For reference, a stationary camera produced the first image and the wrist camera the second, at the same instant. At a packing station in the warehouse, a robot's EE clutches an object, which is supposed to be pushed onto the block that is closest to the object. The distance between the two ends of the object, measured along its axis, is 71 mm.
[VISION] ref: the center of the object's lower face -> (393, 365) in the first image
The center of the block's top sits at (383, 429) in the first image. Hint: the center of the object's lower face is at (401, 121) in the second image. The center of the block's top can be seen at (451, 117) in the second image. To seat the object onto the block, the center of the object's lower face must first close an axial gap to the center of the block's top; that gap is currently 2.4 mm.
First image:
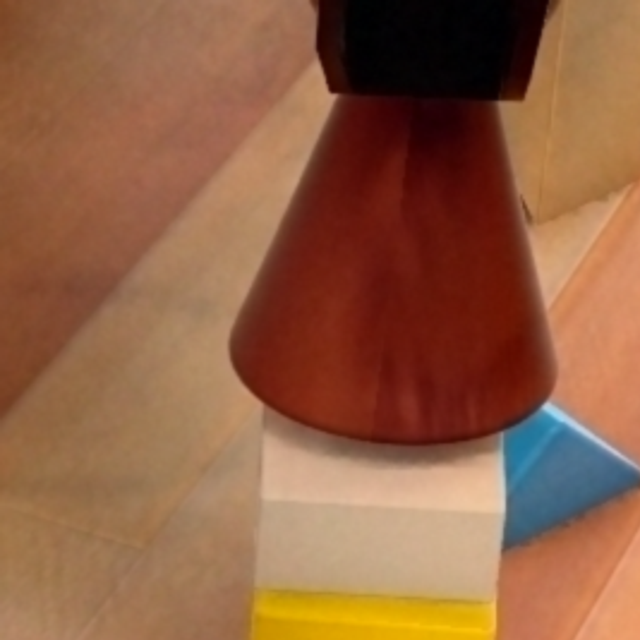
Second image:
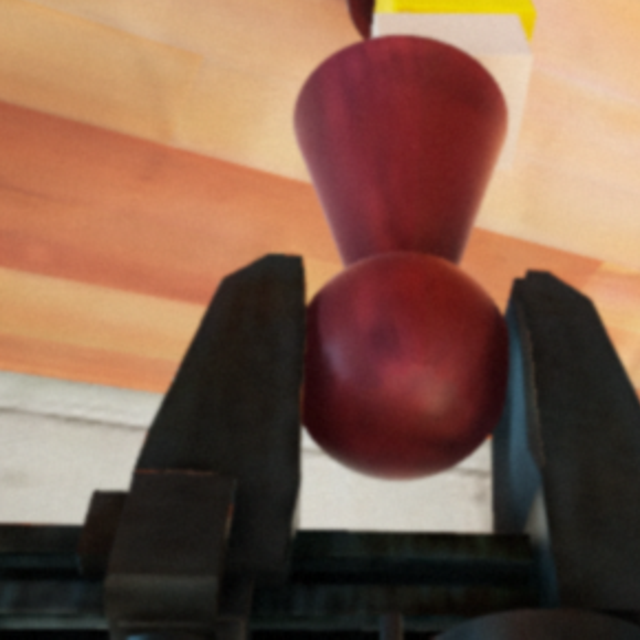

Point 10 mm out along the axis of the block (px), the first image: (390, 360)
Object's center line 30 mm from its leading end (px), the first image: (414, 140)
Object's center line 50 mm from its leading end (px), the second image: (404, 336)
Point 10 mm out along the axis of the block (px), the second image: (459, 151)
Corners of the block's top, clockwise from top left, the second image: (379, 54), (536, 54), (513, 171), (372, 174)
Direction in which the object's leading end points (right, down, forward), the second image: [-0.07, -0.69, 0.72]
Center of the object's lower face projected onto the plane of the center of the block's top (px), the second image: (400, 113)
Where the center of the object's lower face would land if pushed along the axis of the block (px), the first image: (391, 382)
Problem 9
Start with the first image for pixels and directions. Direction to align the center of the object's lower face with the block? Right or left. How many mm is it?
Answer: Left, 0.4 mm
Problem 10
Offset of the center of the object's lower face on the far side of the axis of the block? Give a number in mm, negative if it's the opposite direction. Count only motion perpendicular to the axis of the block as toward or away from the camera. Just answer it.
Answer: 9.7
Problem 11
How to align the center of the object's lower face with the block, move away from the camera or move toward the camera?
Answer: Toward
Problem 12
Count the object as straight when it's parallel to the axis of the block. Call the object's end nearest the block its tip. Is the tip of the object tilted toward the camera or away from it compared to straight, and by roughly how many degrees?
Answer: Toward the camera, 6°
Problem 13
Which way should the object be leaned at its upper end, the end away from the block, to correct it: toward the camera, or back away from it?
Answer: Toward the camera
